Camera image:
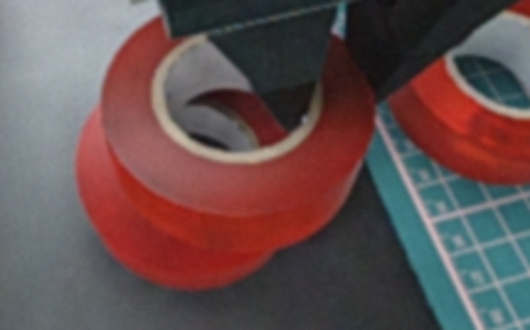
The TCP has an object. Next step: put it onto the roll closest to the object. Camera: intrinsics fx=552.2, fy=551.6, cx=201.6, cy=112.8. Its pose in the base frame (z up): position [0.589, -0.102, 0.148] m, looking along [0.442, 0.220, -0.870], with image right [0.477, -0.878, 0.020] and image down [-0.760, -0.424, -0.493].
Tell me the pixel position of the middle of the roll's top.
[191, 155]
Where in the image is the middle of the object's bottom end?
[233, 138]
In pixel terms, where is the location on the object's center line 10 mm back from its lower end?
[235, 113]
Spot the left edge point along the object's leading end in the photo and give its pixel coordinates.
[111, 130]
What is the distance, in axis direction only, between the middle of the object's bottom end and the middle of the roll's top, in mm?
8.3 mm
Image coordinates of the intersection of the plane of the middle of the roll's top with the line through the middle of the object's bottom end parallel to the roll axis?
[231, 153]
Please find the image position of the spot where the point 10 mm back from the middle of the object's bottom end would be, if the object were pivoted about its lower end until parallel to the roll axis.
[236, 118]
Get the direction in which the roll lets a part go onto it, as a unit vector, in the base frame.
[0.00, 0.00, -1.00]
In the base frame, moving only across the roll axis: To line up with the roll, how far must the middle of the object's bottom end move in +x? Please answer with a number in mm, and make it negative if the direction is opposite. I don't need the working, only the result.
-5.7
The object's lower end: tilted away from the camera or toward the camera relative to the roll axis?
Toward
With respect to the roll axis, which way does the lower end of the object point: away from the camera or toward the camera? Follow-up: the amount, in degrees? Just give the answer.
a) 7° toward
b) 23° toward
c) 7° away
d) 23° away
a
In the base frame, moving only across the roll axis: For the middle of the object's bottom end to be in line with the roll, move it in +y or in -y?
+y
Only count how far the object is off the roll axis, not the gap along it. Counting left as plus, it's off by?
-10.2 mm
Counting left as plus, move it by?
10.2 mm
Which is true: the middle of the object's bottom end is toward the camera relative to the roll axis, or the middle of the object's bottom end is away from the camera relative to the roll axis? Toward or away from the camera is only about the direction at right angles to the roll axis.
Away
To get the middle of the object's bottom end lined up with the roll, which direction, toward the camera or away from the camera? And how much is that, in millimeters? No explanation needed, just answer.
Toward, 1.7 mm
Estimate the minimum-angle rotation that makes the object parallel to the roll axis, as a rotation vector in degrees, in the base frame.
[5, -6, 0]
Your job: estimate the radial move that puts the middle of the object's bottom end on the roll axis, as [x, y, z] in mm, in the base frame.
[-5.7, 8.6, 0.0]
